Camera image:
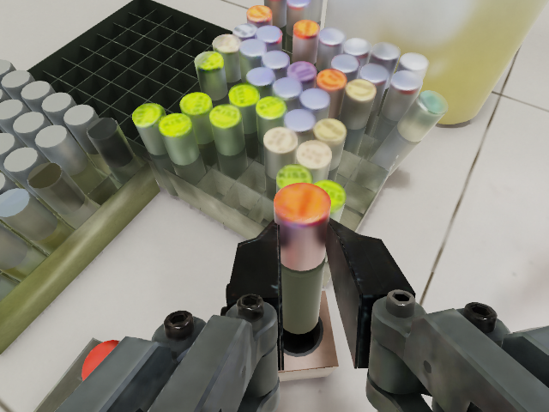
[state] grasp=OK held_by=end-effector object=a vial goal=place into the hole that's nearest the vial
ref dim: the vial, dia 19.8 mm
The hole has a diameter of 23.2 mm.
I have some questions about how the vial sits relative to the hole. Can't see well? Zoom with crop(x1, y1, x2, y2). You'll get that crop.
crop(220, 210, 400, 390)
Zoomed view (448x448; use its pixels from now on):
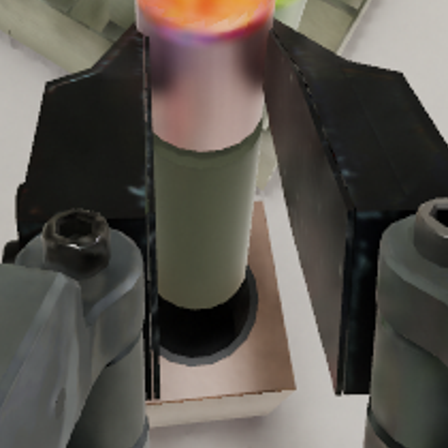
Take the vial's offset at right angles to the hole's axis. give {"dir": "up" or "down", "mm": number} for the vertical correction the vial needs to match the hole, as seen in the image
{"dir": "down", "mm": 3.9}
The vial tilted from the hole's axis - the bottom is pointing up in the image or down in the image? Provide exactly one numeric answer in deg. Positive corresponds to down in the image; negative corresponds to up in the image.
15
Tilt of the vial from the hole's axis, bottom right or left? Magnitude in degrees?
1° right
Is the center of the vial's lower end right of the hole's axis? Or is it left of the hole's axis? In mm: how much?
0.2 mm right
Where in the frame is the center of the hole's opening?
(192, 295)
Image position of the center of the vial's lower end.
(195, 266)
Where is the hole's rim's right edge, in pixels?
(250, 295)
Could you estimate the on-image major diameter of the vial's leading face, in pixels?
98
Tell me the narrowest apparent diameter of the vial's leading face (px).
89
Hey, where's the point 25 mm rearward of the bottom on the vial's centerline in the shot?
(197, 193)
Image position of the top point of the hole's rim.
(190, 237)
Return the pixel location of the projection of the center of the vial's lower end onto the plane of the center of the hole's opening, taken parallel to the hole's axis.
(192, 276)
